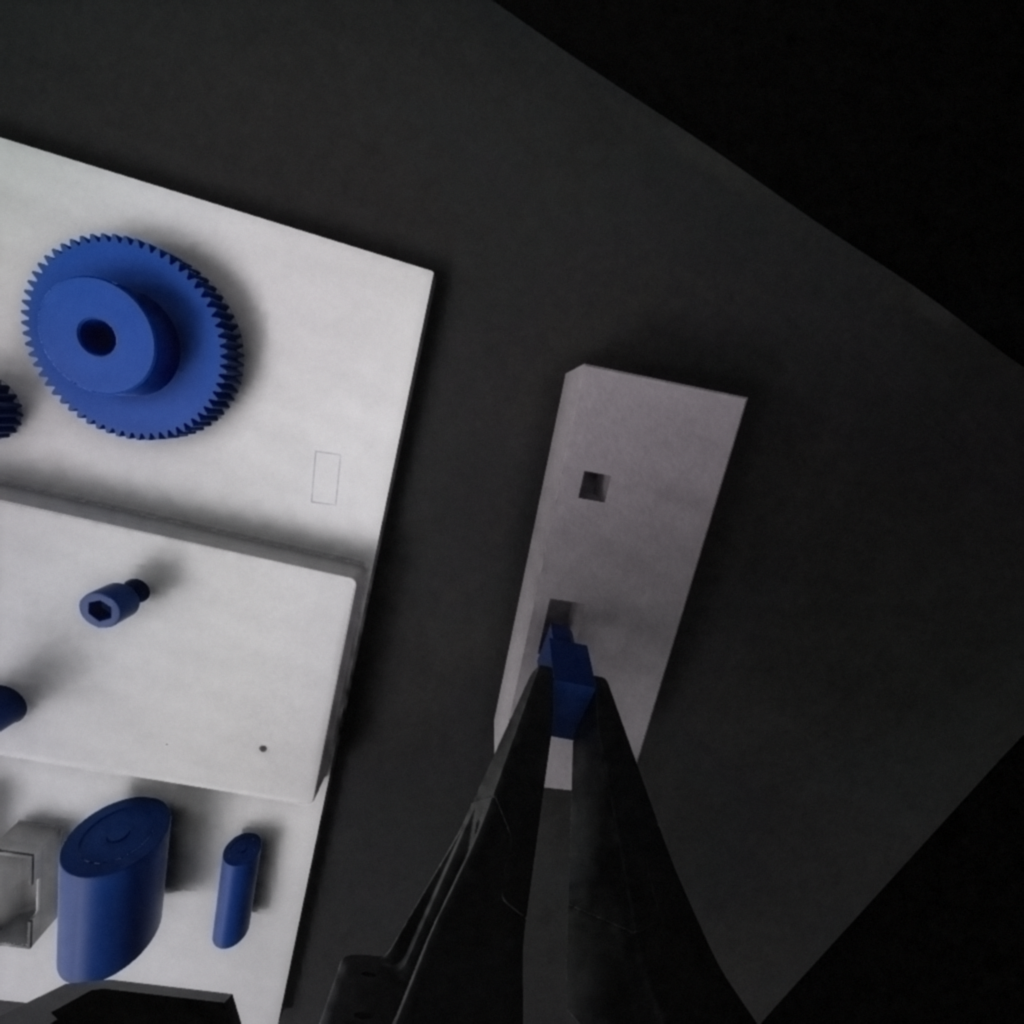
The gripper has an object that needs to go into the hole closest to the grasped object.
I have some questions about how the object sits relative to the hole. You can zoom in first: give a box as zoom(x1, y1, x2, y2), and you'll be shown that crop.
zoom(460, 550, 640, 730)
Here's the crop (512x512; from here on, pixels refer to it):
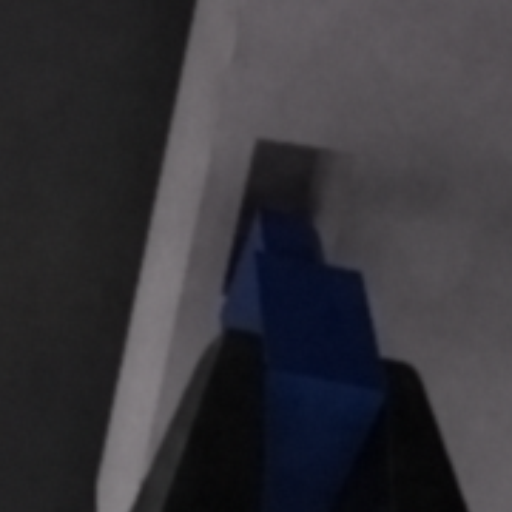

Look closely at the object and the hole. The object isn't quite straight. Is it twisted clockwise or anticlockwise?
clockwise

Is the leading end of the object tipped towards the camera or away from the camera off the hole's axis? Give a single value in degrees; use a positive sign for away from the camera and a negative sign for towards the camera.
-9.2

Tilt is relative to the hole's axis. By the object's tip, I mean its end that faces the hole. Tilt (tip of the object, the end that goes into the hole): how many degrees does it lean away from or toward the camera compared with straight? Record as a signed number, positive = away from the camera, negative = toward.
-9.2°

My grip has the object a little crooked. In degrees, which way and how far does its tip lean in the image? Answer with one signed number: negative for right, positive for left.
-6.0°

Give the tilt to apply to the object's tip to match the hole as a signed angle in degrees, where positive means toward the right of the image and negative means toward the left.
-6.0°

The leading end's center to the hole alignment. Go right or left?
right

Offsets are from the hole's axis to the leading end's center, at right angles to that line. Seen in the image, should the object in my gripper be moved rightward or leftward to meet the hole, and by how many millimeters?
Rightward, 3.5 mm

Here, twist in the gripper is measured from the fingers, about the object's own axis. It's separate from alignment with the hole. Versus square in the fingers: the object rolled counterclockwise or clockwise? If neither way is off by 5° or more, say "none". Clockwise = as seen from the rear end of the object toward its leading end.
none

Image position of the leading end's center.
(271, 268)

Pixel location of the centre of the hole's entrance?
(288, 225)

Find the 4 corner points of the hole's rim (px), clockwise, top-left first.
(256, 137), (356, 153), (318, 309), (220, 295)

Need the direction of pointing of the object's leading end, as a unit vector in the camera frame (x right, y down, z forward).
[0.00, -0.41, 0.91]

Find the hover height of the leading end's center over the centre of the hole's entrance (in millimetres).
8.3

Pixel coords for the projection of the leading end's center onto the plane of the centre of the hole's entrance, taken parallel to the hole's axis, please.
(261, 232)

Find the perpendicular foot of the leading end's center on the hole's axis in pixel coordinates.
(299, 260)
